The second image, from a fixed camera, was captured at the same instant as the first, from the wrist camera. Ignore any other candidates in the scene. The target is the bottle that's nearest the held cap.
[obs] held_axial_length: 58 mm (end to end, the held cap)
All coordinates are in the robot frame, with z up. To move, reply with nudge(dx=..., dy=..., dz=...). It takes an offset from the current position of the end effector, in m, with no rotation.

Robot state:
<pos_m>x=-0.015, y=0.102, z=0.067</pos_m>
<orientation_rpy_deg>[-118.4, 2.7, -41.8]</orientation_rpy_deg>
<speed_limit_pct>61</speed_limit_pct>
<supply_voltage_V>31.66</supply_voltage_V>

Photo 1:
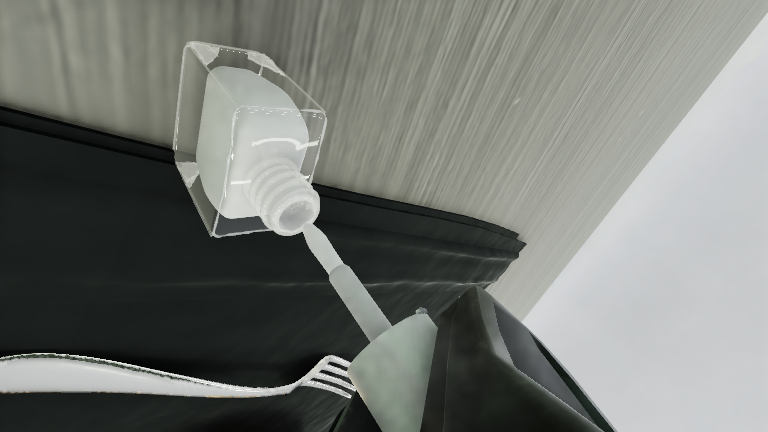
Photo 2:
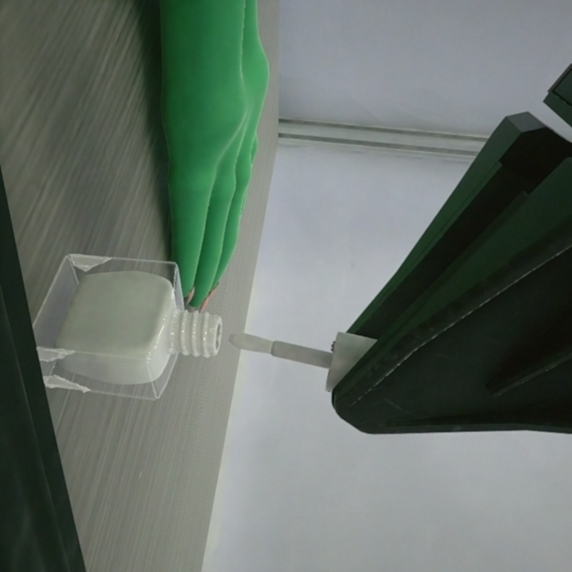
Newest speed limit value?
61%
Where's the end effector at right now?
x=-0.015, y=0.102, z=0.067
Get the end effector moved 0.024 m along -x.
nudge(dx=-0.024, dy=0.000, dz=0.000)
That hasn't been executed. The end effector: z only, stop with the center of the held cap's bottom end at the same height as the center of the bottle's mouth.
nudge(dx=0.000, dy=0.000, dz=-0.003)
